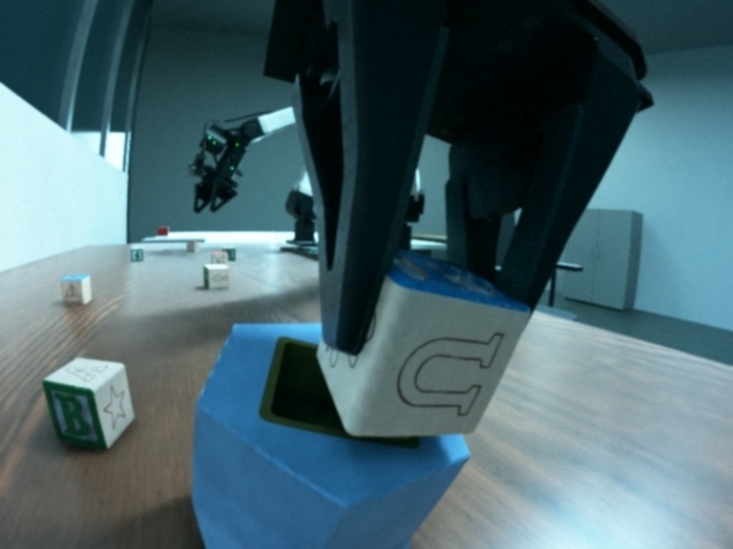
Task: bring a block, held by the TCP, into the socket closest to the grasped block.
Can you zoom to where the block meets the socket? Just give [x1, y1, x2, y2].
[160, 149, 560, 549]
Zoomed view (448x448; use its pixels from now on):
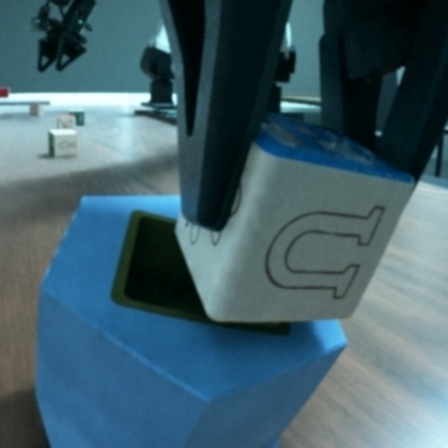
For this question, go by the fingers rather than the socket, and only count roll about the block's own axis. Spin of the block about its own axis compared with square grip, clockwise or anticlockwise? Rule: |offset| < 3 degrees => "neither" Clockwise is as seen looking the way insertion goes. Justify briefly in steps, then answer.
Across its leading end, its midline runs from x=187, y=270 to x=319, y=278
Square in the fingers, that would run from x=186, y=266 to x=321, y=281
So it's rolled about 5° anticlockwise
Answer: Anticlockwise
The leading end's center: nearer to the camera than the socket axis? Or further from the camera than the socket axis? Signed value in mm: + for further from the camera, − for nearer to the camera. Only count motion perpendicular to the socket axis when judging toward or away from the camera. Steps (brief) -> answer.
Leading end at x=258, y=275, socket at x=202, y=266
Gap along the axis ≈ 5.8 mm
Pushed straight in, it lands at x=249, y=296
Its miss has a component of 10.5 px nearer to the camera
Scale that way ≈ 2.68 px/mm
Offset = 10.5 / 2.68 = 3.9 mm
Answer: -3.9
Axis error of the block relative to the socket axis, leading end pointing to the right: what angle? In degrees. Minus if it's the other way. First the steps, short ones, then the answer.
Leading end at x=258, y=275
30 mm back along its center line: x=309, y=138
If it were straight, that would be at x=314, y=142
The difference has a component of 5.2 px to the left
At about 5.54 px/mm, that's 5.2 / 5.54 = 0.9 mm
Its back end leans asin(0.9 / 30) = 2° that way, so its leading end points to the right
Answer: 2
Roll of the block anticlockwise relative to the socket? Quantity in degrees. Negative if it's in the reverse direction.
12
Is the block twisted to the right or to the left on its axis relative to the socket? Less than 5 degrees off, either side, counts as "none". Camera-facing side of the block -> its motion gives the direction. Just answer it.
Right
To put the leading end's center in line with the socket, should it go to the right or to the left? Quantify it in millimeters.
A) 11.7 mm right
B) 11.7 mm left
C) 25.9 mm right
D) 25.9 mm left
B
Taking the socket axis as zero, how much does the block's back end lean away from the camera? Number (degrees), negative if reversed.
4
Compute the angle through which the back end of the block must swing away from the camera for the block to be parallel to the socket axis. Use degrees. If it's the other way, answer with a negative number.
-4
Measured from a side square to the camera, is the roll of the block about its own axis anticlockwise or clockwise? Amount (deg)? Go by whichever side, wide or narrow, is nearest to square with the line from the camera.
Anticlockwise, 33 degrees
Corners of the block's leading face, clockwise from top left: x=172, y=230, x=290, y=243, x=354, y=321, x=208, y=324
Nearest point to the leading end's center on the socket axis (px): x=209, y=246
